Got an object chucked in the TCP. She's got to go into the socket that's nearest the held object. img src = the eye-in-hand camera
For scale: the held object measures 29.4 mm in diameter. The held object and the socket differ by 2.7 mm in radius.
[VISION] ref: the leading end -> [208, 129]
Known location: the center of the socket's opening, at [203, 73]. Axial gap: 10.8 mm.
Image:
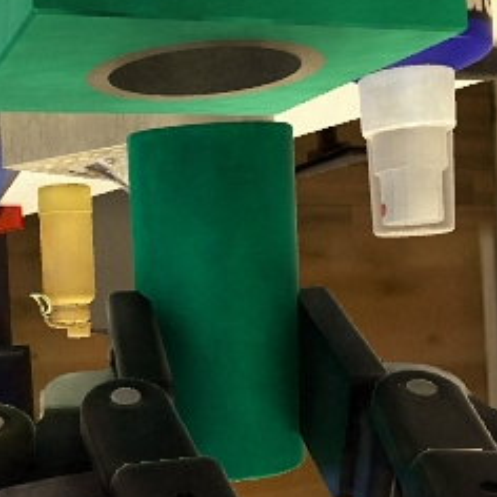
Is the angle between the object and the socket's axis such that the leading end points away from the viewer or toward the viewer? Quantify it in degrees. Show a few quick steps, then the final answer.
If it were straight, the object would be seen about 80° from end-on
It's seen about 85° from end-on
Its rear end leans 85 - 80 = 5° away from the viewer, so its leading end points toward the viewer
Final answer: toward, 5 degrees
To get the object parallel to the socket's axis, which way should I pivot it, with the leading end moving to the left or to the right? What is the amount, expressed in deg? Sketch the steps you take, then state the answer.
Leading end at [208, 129]
50 mm back along its center line: [221, 406]
If it were straight, that would be at [222, 411]
The difference has a component of 1.3 px to the left
At about 5.61 px/mm, that's 1.3 / 5.61 = 0.2 mm
Its rear end leans asin(0.2 / 50) = 0° that way
Final answer: 0 degrees
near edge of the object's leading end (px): [208, 122]
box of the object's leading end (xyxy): [126, 120, 292, 138]
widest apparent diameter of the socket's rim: 194 px
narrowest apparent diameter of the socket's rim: 47 px
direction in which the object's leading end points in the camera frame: [-0.06, -0.99, -0.10]
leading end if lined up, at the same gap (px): [206, 133]
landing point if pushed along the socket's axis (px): [205, 69]
